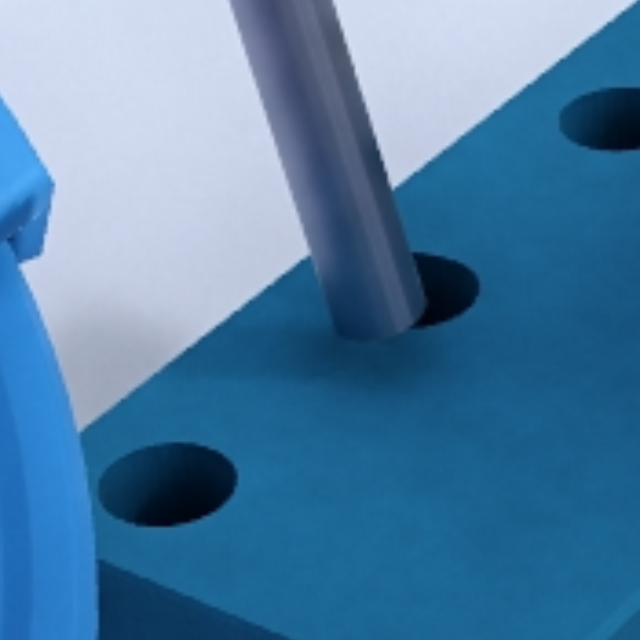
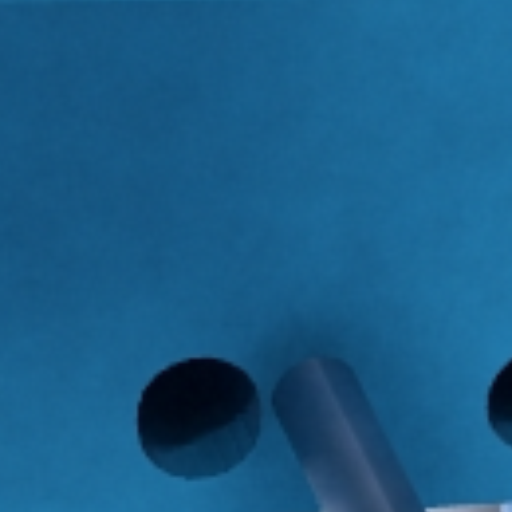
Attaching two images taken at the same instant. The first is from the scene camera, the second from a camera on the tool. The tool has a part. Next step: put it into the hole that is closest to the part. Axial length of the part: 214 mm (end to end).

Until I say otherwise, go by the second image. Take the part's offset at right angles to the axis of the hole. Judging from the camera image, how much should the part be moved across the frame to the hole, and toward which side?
7.8 mm toward the left
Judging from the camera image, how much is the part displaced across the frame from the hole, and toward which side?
7.8 mm toward the right
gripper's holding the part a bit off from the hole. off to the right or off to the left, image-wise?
to the right
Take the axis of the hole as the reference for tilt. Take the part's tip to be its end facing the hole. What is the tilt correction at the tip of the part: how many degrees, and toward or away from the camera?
9° away from the camera
